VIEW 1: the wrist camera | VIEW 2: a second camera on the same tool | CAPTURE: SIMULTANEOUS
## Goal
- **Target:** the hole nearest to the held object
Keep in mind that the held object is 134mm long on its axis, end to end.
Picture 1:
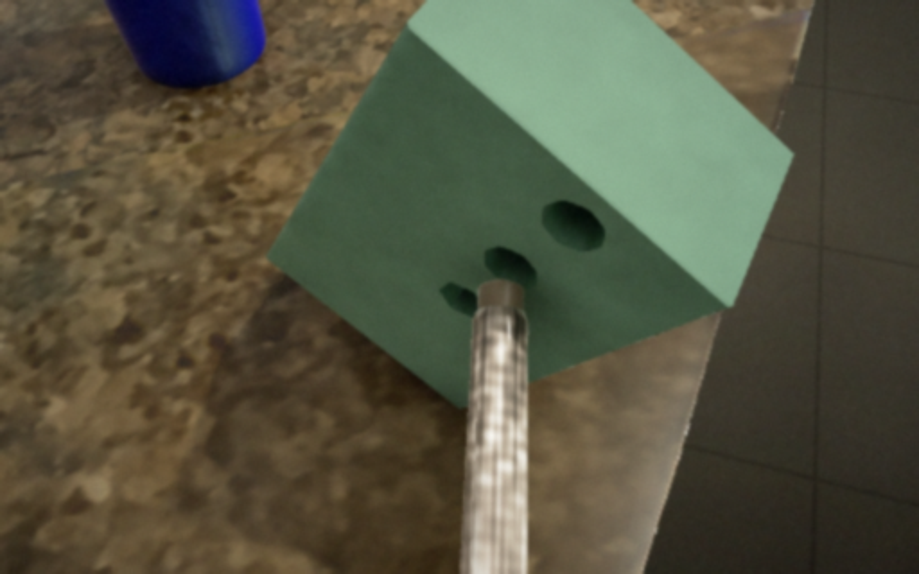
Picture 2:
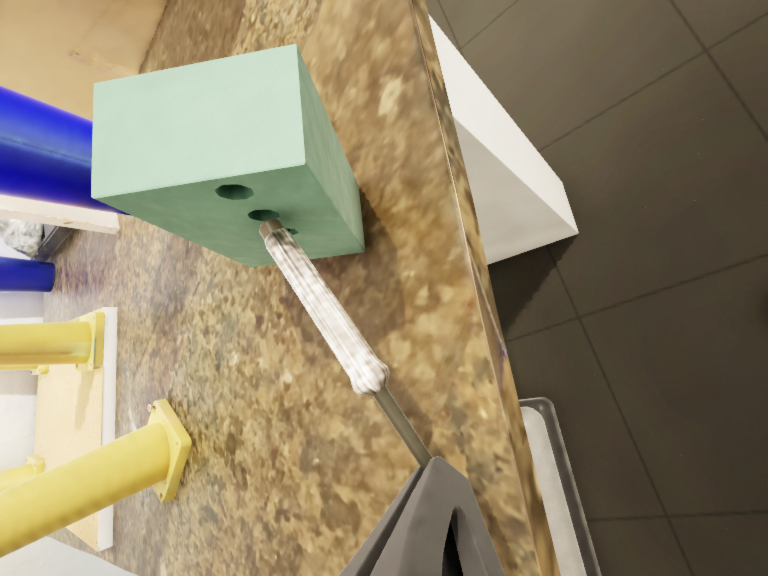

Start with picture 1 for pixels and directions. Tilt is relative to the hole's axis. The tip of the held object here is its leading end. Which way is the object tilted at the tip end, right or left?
Left
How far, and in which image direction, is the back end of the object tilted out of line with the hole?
28° to the right
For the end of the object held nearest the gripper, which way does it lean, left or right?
right
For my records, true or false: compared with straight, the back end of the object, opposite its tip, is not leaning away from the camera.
False
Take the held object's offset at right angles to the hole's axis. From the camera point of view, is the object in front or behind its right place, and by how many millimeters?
Behind, 2 mm
